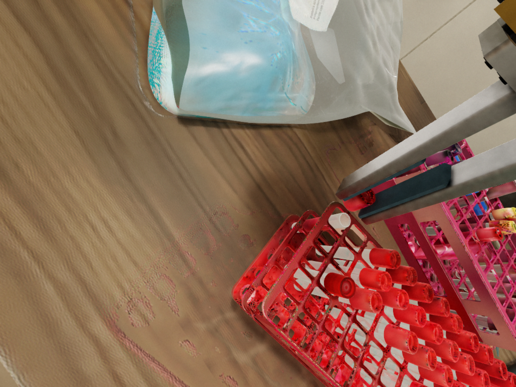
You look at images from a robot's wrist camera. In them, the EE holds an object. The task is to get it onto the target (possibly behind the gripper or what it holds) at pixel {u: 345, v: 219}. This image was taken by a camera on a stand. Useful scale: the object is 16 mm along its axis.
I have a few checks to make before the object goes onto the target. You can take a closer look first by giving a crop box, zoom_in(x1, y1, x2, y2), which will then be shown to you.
zoom_in(290, 150, 390, 250)
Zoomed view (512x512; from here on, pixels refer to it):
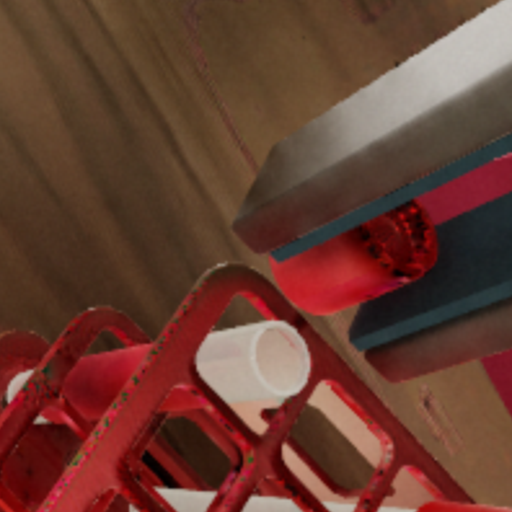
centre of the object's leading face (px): (306, 267)
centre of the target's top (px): (281, 358)
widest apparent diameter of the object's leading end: 104 px
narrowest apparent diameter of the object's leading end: 68 px
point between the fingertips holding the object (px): (333, 260)
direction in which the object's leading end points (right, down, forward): [-0.40, 0.35, 0.84]
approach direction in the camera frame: [-0.37, 0.22, 0.90]

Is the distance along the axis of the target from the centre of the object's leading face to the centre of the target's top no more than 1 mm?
no
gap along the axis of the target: 8.0 mm
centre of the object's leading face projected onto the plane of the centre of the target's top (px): (266, 277)
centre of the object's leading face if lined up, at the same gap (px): (322, 351)

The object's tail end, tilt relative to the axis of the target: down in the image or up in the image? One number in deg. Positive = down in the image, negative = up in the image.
-8

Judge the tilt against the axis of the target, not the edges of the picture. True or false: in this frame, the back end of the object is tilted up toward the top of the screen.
True

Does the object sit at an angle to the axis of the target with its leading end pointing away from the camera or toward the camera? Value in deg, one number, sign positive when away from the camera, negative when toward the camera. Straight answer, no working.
-4
